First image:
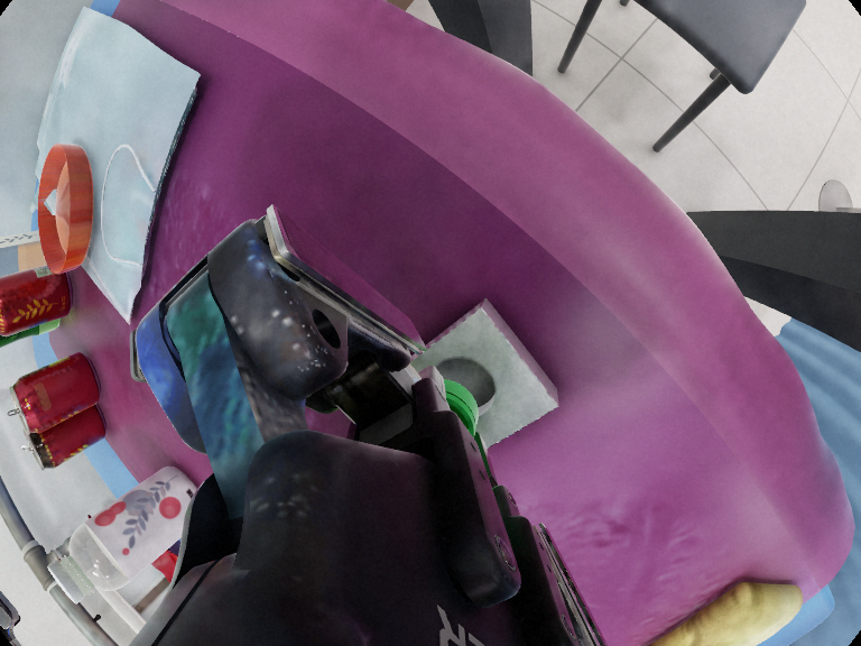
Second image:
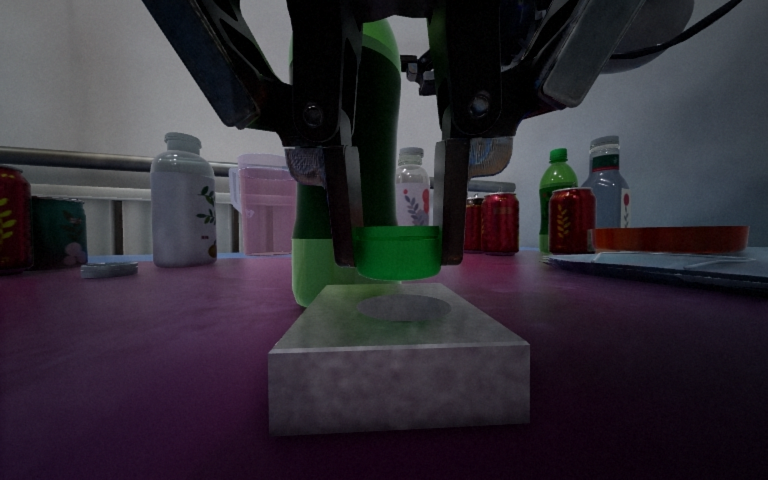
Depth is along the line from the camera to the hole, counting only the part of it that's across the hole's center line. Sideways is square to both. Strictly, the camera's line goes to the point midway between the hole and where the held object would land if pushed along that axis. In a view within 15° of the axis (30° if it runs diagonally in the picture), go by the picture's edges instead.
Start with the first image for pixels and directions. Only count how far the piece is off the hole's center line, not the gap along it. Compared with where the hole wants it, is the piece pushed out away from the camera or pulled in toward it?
Pushed out

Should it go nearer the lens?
Yes

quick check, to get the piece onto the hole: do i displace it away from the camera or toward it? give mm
toward the camera, 6.7 mm

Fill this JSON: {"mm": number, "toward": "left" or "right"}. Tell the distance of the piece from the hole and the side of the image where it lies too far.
{"mm": 2.7, "toward": "left"}

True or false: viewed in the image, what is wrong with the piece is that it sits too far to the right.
False

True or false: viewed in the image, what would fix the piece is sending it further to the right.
True
